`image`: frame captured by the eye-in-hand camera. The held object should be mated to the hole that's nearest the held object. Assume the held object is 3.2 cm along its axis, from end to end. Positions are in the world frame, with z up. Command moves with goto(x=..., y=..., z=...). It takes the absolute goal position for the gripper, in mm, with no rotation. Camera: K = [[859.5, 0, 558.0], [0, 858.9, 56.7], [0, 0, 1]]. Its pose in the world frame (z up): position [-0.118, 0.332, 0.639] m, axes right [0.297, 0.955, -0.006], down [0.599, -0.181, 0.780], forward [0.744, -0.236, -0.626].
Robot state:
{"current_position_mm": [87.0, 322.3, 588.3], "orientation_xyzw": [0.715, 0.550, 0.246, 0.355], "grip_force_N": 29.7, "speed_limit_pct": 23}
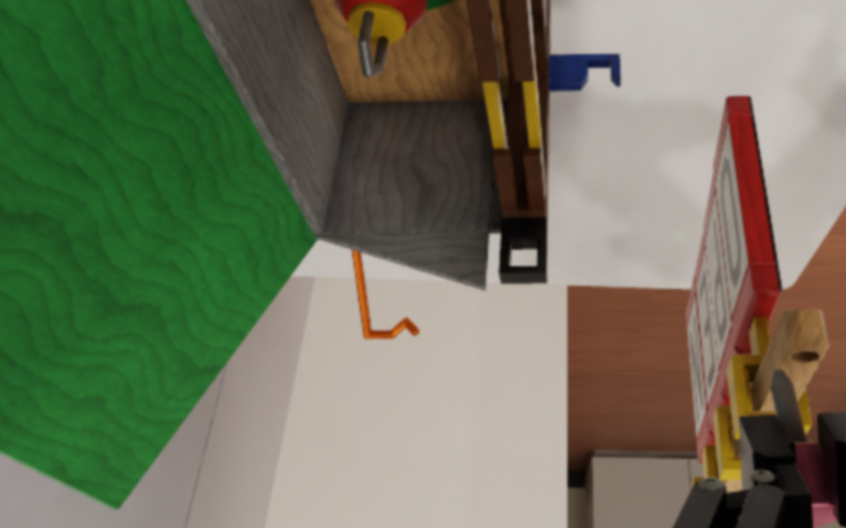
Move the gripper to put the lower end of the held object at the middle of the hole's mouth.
goto(x=85.6, y=328.7, z=586.1)
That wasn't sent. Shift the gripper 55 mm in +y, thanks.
goto(x=87.0, y=377.3, z=588.3)
